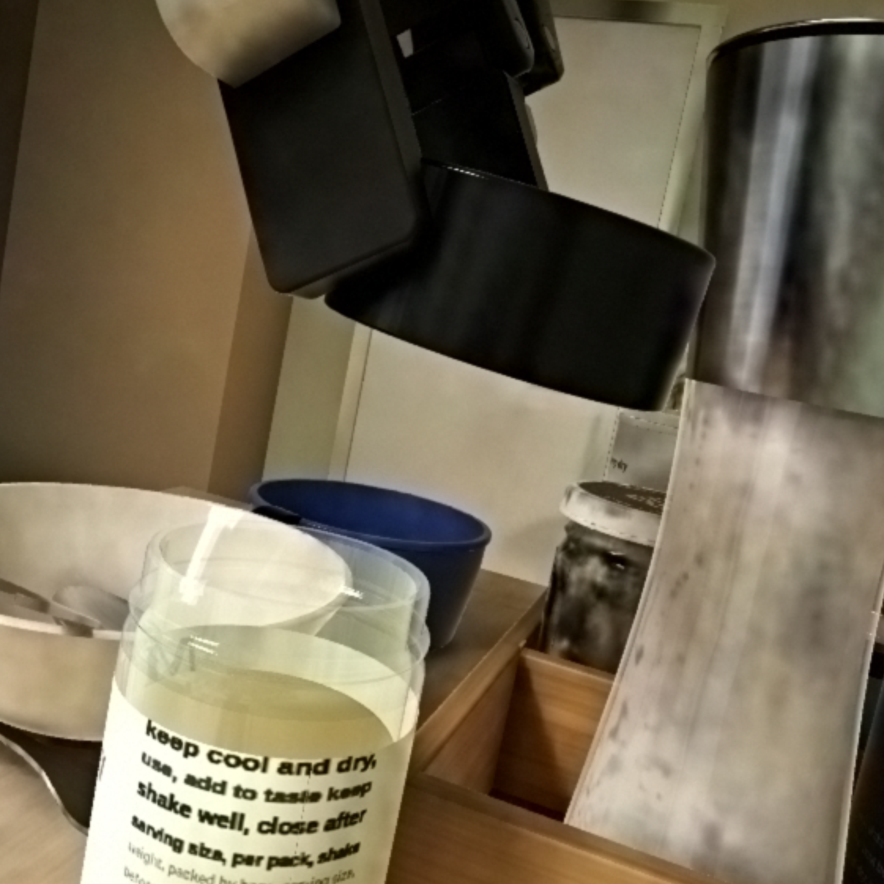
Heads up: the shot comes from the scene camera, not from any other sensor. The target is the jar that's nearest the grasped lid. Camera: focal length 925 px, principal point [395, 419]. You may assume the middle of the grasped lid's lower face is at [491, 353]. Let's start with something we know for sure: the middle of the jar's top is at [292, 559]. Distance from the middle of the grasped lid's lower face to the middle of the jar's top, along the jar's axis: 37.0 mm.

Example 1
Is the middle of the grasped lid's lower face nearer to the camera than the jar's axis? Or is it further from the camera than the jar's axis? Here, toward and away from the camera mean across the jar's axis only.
Nearer

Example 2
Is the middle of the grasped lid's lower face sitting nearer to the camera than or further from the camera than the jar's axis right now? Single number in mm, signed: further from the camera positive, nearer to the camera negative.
-9.3

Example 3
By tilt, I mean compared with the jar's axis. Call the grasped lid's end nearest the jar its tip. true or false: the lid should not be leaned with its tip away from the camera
true

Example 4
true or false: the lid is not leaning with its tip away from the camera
false

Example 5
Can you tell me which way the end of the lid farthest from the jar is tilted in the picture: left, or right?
Right

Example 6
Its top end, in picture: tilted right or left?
right
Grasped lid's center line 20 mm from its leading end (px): [537, 213]
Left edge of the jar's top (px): [151, 533]
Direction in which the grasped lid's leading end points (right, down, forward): [-0.30, 0.94, 0.18]
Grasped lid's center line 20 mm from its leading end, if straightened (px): [520, 210]
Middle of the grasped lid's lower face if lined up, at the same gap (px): [334, 322]
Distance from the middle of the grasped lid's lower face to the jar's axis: 25.0 mm
